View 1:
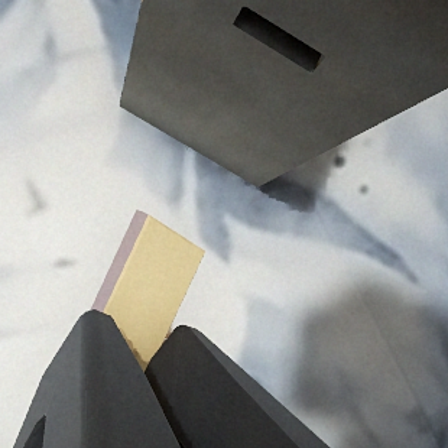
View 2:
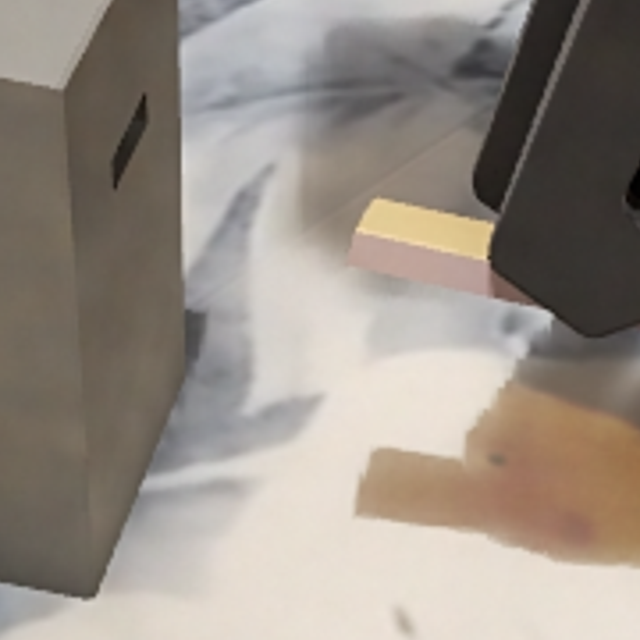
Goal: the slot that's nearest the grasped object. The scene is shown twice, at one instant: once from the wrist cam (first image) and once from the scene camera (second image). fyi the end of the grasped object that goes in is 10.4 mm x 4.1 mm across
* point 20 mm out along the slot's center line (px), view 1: (192, 198)
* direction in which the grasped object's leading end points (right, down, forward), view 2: [-0.97, -0.22, -0.10]
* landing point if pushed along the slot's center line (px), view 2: (133, 185)
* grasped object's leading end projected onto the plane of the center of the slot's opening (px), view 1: (264, 64)
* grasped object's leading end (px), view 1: (174, 226)
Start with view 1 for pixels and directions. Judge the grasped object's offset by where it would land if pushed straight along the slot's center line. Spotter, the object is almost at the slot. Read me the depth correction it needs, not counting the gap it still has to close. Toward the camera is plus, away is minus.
+6 mm
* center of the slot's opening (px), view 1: (279, 40)
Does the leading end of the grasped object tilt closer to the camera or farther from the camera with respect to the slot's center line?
closer
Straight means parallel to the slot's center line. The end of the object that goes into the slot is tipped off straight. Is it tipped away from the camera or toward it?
toward
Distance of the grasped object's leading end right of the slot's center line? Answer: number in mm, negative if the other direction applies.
0
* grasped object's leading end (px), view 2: (354, 228)
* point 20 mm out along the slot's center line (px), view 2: (327, 179)
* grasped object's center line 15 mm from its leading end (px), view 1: (125, 331)
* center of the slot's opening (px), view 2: (130, 140)
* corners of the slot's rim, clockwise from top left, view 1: (243, 4), (328, 57), (311, 73), (232, 24)
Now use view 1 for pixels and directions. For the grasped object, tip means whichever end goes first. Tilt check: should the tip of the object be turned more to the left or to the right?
right
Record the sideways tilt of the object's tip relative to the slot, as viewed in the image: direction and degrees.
Left, 4°
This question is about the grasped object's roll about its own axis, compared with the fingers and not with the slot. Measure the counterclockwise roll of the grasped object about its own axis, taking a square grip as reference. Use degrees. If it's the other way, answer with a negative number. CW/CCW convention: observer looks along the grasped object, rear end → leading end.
-9
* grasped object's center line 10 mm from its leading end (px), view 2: (452, 250)
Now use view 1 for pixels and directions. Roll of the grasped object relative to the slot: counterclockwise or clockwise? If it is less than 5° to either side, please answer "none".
clockwise
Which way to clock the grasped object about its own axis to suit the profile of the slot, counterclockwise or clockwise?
counterclockwise
